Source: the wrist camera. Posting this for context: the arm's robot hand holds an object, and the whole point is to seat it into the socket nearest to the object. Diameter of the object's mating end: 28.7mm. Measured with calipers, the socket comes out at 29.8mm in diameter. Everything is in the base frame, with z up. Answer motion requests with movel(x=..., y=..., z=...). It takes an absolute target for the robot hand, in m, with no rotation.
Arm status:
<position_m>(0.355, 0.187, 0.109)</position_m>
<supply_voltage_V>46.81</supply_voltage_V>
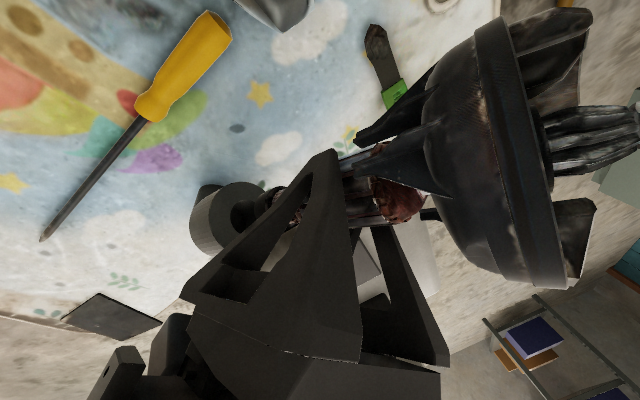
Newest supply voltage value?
46.81 V
